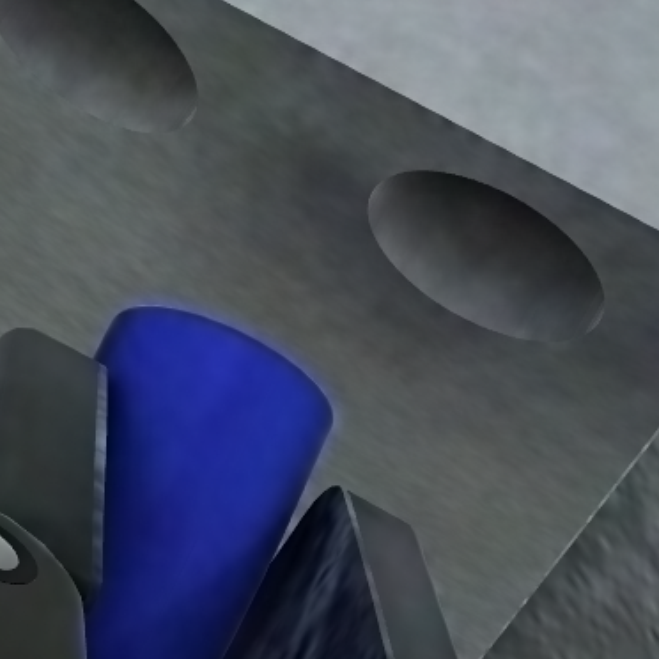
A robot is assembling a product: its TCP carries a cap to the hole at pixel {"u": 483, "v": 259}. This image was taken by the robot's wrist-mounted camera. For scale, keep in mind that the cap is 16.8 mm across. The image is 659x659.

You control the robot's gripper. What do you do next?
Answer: Swing the cap's tail end 6° left and 4° to the near side, pivoting on its leading end. Shift the cap 11.2 mm right and 2.6 mm to the near side. Then slide it straight in.
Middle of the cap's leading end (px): (225, 366)
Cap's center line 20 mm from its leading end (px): (98, 626)
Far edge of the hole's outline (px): (447, 308)
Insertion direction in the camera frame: [0.51, -0.78, 0.37]
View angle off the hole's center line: 60°
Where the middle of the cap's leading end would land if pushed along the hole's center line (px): (336, 192)
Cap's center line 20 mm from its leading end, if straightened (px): (72, 605)
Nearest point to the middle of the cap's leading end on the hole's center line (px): (375, 439)
